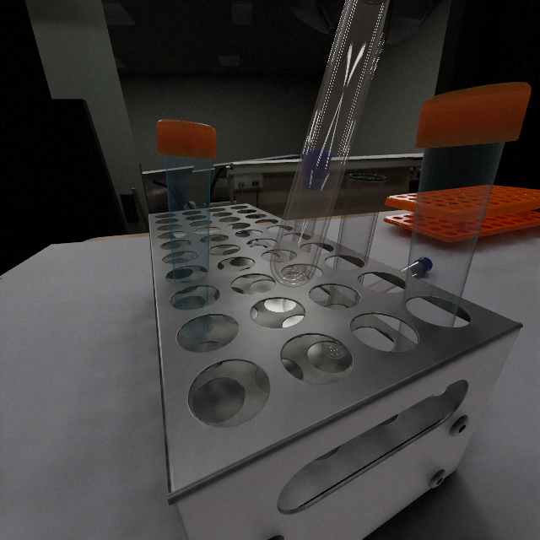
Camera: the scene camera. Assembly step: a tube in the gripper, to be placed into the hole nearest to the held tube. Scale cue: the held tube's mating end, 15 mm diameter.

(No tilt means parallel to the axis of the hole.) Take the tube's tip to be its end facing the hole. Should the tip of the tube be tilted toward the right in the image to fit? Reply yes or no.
yes

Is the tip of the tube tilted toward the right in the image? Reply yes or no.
no

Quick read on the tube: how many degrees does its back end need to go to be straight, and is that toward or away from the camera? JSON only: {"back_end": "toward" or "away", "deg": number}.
{"back_end": "toward", "deg": 23.8}

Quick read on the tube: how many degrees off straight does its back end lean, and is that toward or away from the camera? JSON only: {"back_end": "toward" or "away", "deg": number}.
{"back_end": "away", "deg": 23.8}

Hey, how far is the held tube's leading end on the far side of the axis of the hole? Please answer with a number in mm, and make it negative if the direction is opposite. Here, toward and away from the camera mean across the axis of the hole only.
0.7
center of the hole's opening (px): [277, 311]
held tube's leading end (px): [286, 286]
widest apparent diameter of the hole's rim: 54 px
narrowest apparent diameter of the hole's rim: 31 px
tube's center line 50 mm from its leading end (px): [330, 135]
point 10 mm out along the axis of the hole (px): [276, 285]
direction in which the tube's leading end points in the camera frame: [-0.28, 0.96, 0.04]
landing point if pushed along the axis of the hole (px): [286, 310]
